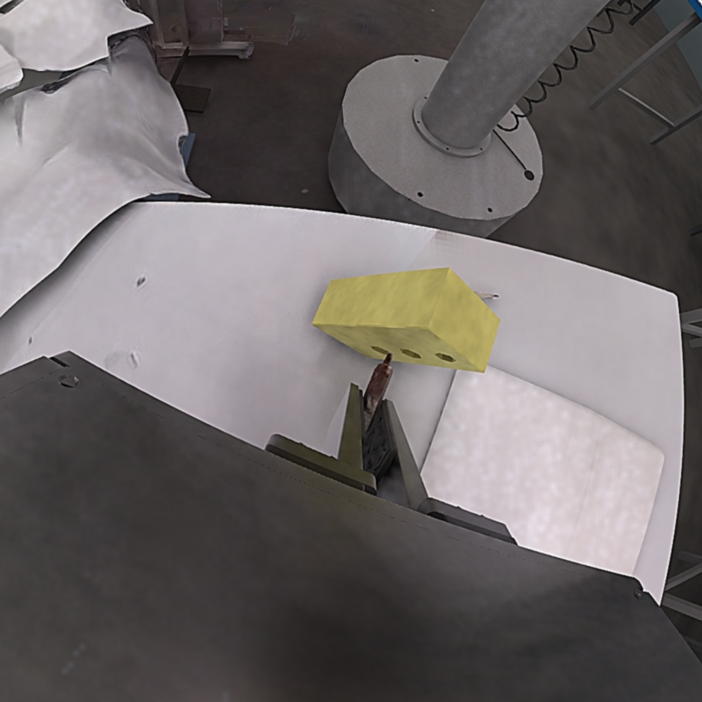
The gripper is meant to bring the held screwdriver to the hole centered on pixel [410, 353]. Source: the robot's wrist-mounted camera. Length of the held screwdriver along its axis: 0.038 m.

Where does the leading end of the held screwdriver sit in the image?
[390, 353]

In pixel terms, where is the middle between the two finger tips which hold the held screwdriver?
[360, 414]

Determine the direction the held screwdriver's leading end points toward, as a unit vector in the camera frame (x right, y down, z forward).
[0.36, -0.89, 0.28]

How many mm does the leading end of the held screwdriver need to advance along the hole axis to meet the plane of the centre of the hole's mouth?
4.4 mm

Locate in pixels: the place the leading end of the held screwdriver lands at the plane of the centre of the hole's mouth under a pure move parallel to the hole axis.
[394, 344]

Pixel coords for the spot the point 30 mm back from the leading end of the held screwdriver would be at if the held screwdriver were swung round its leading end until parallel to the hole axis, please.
[367, 415]

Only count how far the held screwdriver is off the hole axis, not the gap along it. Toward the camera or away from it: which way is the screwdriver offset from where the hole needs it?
Toward

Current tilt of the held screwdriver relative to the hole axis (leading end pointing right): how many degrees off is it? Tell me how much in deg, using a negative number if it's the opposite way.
1

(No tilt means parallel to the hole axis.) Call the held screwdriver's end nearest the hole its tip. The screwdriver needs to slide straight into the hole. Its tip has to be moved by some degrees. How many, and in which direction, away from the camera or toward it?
7 degrees, toward the camera.

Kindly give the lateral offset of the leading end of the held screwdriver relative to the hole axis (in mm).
9.7 mm

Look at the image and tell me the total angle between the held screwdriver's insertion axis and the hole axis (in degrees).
7°
